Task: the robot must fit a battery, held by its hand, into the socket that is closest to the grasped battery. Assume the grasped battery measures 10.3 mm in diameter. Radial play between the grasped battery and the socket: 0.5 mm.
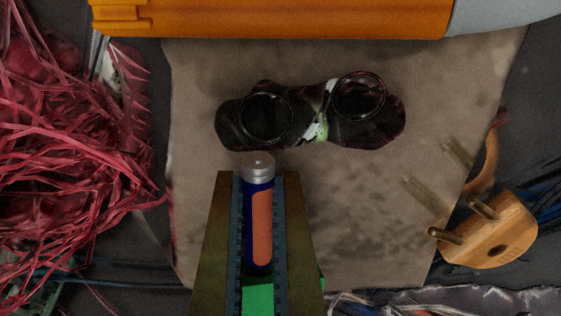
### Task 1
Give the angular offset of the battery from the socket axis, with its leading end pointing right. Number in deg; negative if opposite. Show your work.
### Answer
Leading end at (258,259)
30 mm back along its center line: (257,194)
If it were straight, that would be at (260,185)
The difference has a component of 2.2 px left
At about 3.18 px/mm, that's 2.2 / 3.18 = 0.7 mm
Its tail end leans asin(0.7 / 30) = 1° that way, so its leading end points right
=> 1

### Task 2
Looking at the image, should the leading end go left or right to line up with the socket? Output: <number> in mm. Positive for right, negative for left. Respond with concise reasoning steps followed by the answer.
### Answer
Leading end at (258,259), socket at (257,267)
Gap along the axis ≈ 1.7 mm
Pushed straight in, it lands at (258,263)
Its miss has a component of 0.3 px right
Scale that way ≈ 2.85 px/mm
Offset = 0.3 / 2.85 = 0.1 mm
=> -0.1

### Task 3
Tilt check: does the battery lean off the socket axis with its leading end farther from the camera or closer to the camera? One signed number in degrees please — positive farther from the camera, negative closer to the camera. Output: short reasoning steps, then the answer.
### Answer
If it were straight, the battery would be seen about 52° from end-on
It's seen about 42° from end-on
Its tail end leans 52 - 42 = 10° closer to the camera, so its leading end points farther from the camera
=> 10

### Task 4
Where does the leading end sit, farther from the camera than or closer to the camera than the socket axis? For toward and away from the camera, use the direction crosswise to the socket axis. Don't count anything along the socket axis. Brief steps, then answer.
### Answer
Leading end at (258,259), socket at (257,267)
Gap along the axis ≈ 1.7 mm
Pushed straight in, it lands at (258,263)
Its miss has a component of 3.6 px farther from the camera
Scale that way ≈ 1.79 px/mm
Offset = 3.6 / 1.79 = 2.0 mm
=> farther
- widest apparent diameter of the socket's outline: 32 px
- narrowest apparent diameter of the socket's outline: 20 px
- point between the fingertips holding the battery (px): (257,205)
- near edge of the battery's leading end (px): (258,270)
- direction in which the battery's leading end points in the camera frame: [0.06, 0.73, 0.68]
